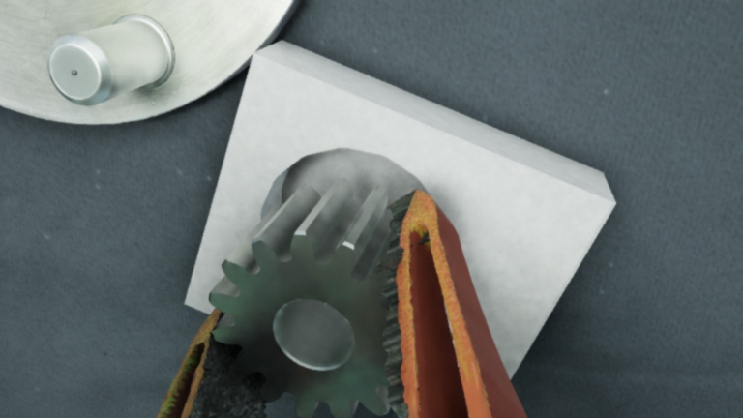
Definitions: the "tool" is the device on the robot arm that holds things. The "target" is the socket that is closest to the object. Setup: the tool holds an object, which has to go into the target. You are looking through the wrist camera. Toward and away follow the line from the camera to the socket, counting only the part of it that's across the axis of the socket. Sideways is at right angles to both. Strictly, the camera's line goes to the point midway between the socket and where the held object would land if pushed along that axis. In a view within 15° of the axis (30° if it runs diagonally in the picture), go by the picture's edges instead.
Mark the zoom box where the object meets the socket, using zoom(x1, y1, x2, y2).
zoom(130, 50, 490, 410)
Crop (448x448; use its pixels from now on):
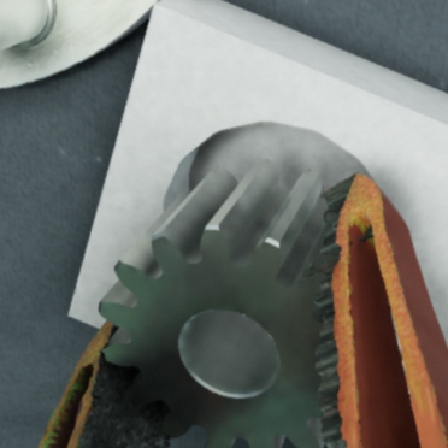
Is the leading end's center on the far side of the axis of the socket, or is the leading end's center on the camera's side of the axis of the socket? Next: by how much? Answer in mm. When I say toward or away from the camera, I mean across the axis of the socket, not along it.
2 mm to the far side
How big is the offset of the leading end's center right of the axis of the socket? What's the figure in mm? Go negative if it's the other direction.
+3
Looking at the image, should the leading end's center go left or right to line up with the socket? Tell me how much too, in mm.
3 mm left
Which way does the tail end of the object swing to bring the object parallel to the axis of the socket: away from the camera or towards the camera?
towards
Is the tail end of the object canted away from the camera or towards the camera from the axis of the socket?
away
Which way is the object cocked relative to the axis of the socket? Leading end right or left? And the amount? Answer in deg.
2.2° right
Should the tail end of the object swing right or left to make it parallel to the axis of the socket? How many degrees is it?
2.2° right
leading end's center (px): [275, 269]
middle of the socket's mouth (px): [275, 235]
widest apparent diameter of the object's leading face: 240 px
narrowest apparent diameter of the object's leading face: 199 px
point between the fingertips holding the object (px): [258, 286]
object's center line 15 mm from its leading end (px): [249, 316]
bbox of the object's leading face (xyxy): [164, 158, 393, 368]
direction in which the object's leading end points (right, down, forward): [0.24, -0.41, 0.88]
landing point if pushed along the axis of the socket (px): [283, 251]
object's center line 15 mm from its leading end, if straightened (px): [254, 313]
